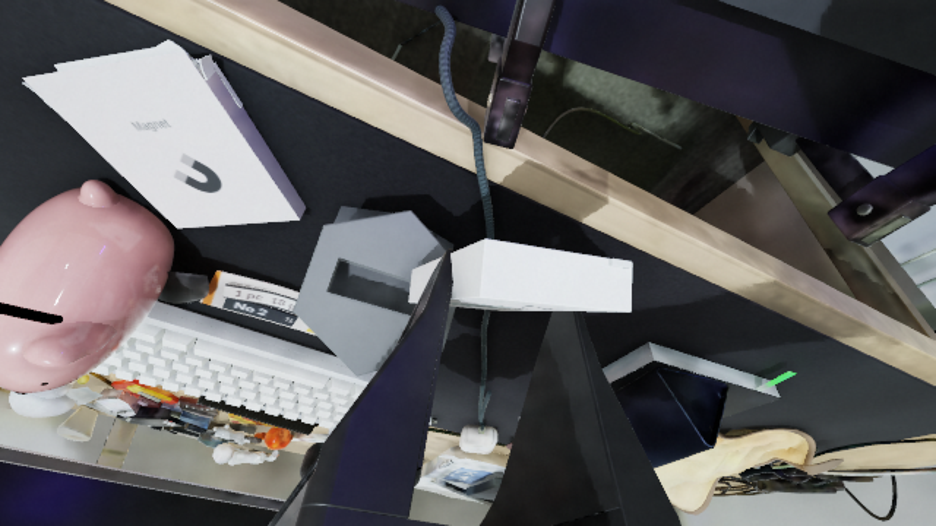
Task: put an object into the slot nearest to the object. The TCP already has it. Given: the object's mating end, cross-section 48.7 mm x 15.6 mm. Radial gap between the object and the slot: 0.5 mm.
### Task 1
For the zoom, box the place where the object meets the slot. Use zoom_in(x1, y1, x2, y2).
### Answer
zoom_in(200, 60, 580, 440)
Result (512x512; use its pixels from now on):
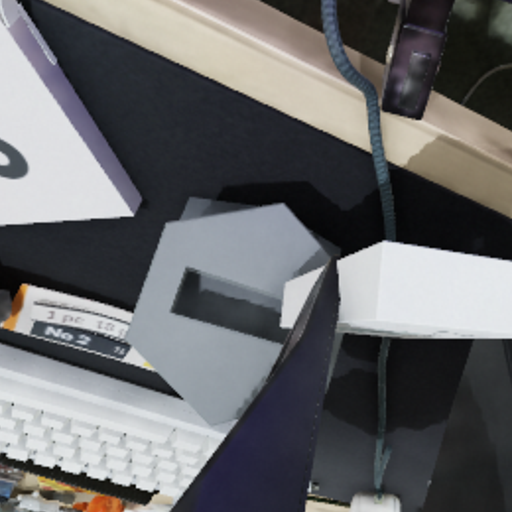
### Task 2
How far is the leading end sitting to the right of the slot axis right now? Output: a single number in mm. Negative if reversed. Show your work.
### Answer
Leading end at (348, 311), slot at (248, 310)
Gap along the axis ≈ 4.7 mm
Pushed straight in, it lands at (345, 311)
Its miss has a component of 96.5 px right
Scale that way ≈ 2.76 px/mm
Offset = 96.5 / 2.76 = 35.0 mm
Answer: 35.0
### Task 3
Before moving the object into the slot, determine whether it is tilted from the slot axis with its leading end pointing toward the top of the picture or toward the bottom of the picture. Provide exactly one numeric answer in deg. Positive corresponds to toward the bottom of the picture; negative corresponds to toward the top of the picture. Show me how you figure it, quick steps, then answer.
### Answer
Leading end at (348, 311)
50 mm back along its center line: (409, 303)
If it were straight, that would be at (397, 308)
The difference has a component of 5.4 px toward the top of the picture
At about 3.69 px/mm, that's 5.4 / 3.69 = 1.5 mm
Its rear end leans asin(1.5 / 50) = 2° that way, so its leading end points toward the bottom of the picture
Answer: 2
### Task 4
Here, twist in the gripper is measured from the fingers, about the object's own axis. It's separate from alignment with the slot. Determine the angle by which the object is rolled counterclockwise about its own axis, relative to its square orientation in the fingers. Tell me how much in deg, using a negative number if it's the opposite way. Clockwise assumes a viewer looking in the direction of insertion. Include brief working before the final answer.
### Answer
Across its leading end, its midline runs from (346, 333) to (350, 290)
Square in the fingers, that would run from (342, 332) to (354, 291)
So it's rolled about 12° counterclockwise
Answer: 12
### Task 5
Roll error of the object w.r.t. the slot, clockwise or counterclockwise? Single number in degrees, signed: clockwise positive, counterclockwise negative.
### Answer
-11
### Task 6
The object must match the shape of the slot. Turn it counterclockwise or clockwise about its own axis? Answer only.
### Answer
Clockwise
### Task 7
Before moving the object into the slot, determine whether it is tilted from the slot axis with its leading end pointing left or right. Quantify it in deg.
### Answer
Left, 4 degrees
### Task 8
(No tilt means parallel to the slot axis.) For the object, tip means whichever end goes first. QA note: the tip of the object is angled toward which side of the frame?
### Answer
Left
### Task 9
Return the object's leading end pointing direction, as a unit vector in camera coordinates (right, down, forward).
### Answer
[-0.35, 0.11, 0.93]
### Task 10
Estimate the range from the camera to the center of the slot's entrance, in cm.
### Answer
19.1 cm
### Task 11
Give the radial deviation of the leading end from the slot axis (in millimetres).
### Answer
35.0 mm
